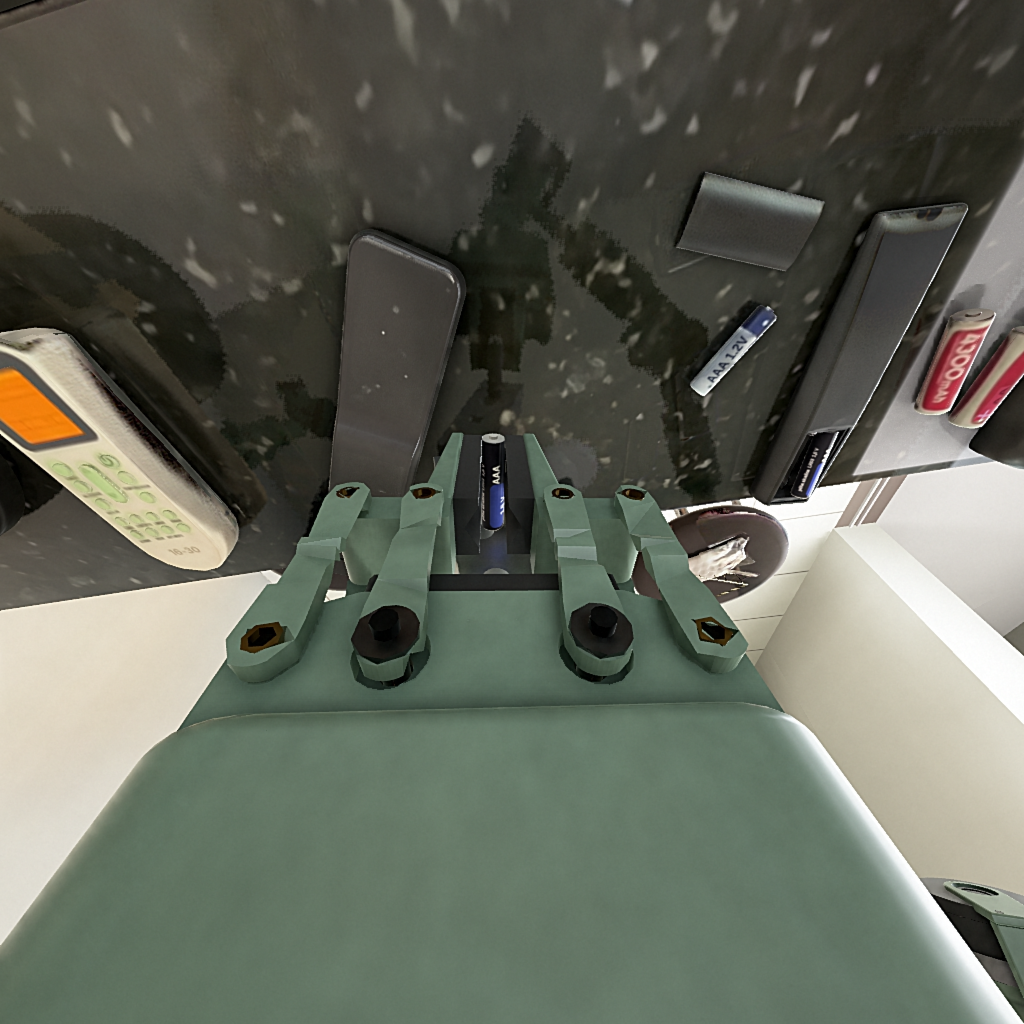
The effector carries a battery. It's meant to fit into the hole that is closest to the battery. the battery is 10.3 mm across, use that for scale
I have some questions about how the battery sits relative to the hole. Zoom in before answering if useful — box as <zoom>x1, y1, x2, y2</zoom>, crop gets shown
<zoom>430, 450, 530, 550</zoom>
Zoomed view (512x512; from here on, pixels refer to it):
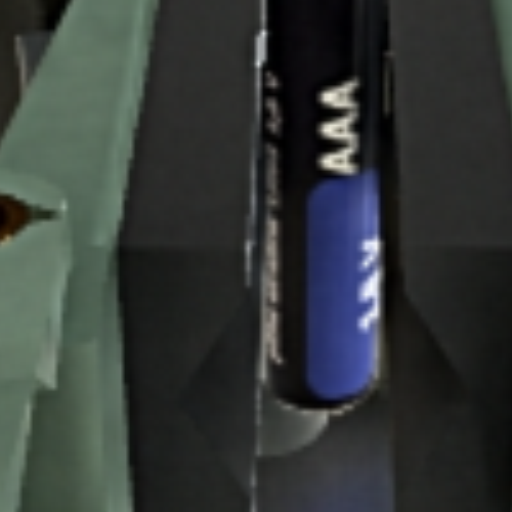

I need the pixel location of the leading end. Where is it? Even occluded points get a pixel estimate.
[319, 385]

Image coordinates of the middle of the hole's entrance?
[261, 408]

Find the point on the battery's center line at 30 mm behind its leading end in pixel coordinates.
[323, 90]

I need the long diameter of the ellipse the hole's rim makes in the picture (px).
134 px

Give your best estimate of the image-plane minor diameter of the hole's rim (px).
94 px

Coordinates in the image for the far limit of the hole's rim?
[263, 362]

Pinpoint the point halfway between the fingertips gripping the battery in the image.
[323, 58]

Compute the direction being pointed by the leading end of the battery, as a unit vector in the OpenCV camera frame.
[-0.04, 0.83, 0.56]

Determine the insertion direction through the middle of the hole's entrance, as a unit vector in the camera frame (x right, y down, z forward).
[-0.06, 0.75, 0.66]

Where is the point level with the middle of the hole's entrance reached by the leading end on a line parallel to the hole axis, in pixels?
[318, 409]

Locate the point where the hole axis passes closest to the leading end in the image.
[261, 384]

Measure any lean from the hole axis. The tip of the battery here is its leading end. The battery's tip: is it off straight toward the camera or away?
Toward, by 8°.

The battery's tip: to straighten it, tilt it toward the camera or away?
Away, by 8°.

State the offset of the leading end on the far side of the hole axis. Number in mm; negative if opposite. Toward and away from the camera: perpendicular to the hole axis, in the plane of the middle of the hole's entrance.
0.0

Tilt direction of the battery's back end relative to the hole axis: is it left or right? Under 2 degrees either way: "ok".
ok
